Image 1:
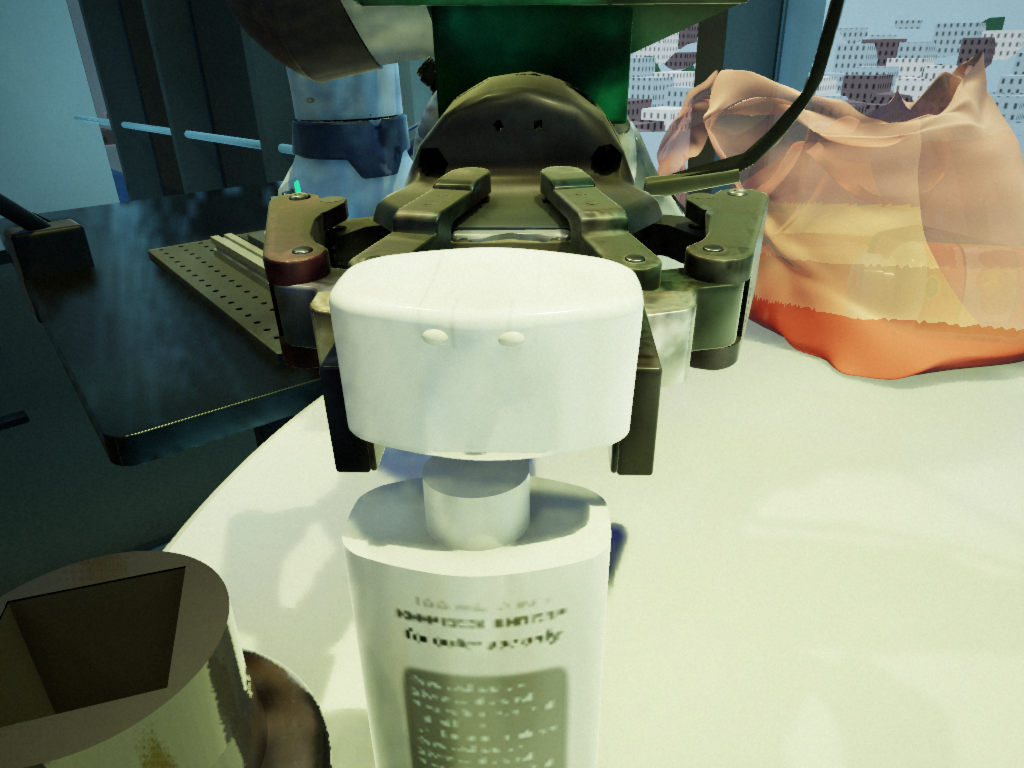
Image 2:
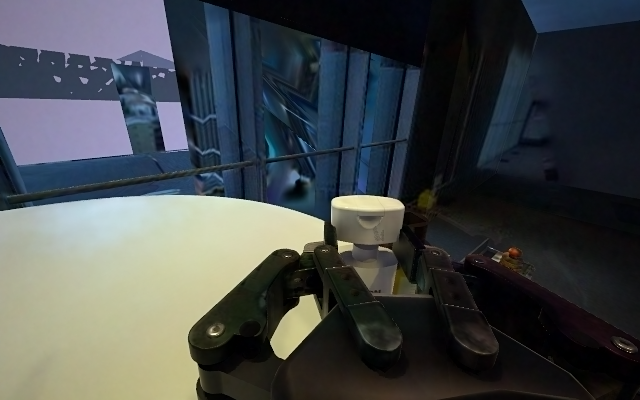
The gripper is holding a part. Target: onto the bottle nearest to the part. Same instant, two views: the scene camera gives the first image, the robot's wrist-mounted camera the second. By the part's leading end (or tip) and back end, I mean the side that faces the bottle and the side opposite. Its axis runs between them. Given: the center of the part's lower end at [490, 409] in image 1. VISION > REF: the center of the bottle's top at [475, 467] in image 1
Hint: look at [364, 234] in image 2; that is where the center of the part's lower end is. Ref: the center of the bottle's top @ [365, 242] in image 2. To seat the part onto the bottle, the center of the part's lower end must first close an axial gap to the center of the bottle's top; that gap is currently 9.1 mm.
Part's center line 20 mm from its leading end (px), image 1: [487, 297]
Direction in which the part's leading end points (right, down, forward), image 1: [0.01, 0.88, 0.48]
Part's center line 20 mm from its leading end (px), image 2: [366, 206]
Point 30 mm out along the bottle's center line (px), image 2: [370, 203]
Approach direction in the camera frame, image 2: [-0.03, 0.93, 0.36]
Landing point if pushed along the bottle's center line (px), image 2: [363, 245]
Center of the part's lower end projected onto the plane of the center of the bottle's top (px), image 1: [491, 455]
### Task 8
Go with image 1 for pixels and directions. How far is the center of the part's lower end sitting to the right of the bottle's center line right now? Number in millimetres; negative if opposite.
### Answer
2.8
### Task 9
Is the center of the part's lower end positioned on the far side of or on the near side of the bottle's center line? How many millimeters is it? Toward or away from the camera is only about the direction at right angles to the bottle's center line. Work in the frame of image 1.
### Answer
Far side, 3.5 mm
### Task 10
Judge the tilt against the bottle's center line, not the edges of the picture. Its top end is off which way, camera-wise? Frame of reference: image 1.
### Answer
Toward the camera.
